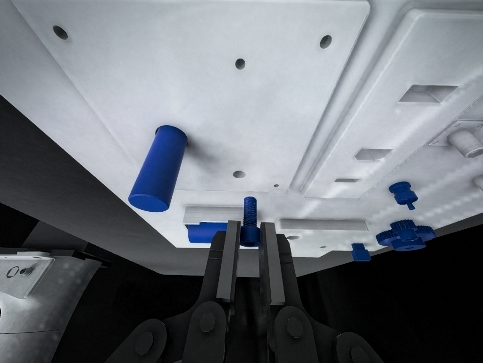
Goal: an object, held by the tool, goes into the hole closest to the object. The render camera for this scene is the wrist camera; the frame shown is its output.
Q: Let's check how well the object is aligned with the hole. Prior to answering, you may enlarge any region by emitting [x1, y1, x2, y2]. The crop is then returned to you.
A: [190, 150, 300, 260]
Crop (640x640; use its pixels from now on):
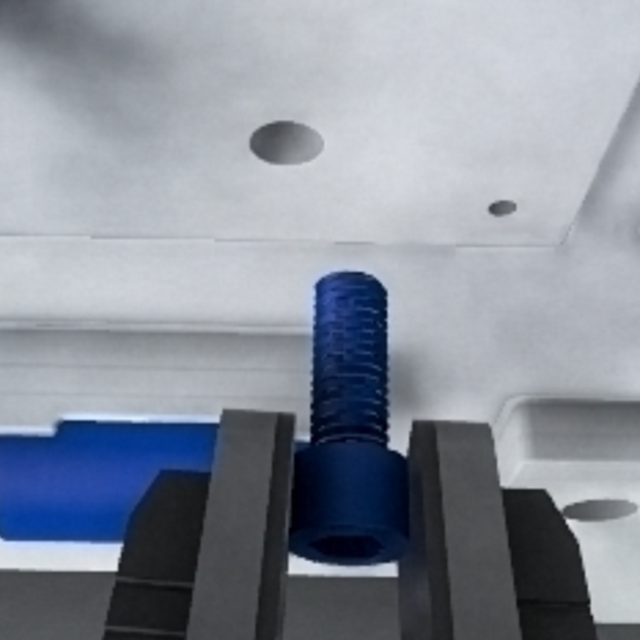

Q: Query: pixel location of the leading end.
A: (351, 289)

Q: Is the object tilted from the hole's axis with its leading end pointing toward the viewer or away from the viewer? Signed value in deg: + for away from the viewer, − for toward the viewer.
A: 2

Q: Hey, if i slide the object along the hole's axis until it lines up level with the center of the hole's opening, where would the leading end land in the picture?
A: (348, 144)

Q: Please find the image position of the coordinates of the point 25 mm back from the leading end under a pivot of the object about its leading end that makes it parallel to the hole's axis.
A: (355, 517)

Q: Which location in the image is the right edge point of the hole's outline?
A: (323, 145)

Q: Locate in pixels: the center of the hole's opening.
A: (286, 145)

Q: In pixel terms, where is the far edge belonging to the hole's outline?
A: (287, 166)

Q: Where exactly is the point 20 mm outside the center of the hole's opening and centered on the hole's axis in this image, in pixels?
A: (283, 289)

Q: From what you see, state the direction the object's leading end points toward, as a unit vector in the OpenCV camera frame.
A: [0.04, -0.80, 0.60]

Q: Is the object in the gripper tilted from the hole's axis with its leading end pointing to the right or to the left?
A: Right

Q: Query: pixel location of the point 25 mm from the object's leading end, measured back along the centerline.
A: (348, 513)

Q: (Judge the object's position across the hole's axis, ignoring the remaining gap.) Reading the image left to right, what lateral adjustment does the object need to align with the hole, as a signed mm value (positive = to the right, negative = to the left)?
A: -7.5 mm

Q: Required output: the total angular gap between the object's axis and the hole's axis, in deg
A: 3°
